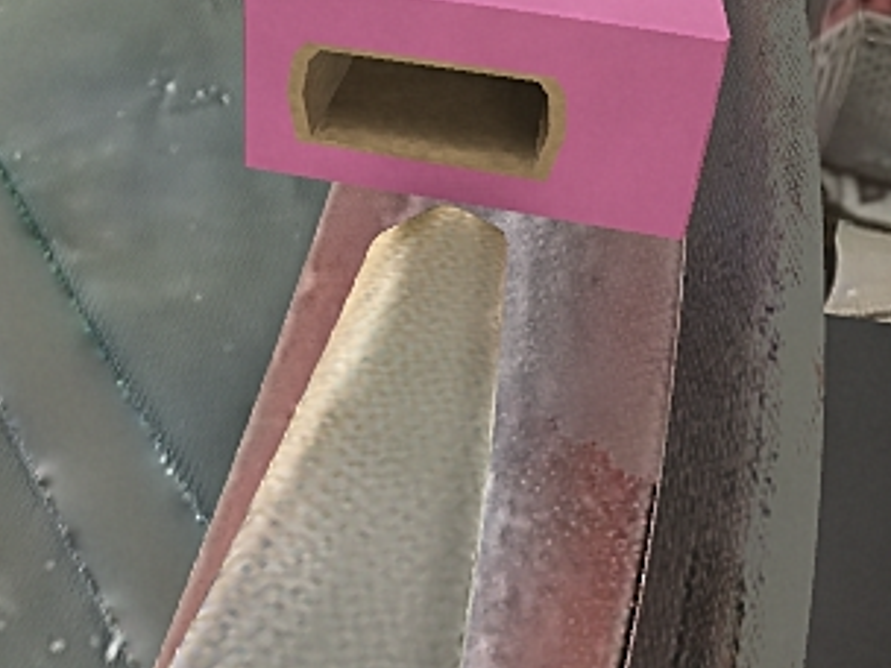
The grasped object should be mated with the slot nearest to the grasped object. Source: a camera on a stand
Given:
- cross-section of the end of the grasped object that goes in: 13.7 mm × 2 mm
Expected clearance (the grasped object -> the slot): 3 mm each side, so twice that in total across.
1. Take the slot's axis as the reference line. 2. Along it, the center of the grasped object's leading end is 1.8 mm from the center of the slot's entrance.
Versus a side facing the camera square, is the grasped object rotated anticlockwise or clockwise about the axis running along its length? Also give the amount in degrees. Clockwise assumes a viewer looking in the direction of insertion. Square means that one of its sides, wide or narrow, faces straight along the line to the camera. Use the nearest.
5° anticlockwise
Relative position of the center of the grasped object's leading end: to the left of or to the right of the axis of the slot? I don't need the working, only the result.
right
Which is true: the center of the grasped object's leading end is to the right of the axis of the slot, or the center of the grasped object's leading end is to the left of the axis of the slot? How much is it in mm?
5.0 mm right
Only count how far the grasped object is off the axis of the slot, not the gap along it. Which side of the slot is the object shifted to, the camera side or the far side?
The far side, 6.8 mm.
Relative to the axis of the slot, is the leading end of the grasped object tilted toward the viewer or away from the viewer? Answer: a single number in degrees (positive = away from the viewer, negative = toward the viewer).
-1
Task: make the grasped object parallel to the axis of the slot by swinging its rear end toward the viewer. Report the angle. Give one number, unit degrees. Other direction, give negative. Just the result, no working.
1
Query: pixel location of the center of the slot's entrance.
(424, 111)
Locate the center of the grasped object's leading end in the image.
(458, 212)
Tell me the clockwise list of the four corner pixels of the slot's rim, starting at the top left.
(303, 47), (555, 83), (541, 175), (301, 136)
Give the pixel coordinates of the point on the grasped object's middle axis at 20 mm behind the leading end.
(412, 383)
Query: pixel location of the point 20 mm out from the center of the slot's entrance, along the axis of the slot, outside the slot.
(369, 259)
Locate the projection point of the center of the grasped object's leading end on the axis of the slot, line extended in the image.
(420, 121)
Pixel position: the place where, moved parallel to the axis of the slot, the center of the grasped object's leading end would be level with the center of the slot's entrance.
(461, 200)
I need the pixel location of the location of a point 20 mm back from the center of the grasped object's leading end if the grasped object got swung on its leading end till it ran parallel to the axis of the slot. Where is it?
(410, 379)
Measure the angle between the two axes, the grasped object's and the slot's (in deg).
1
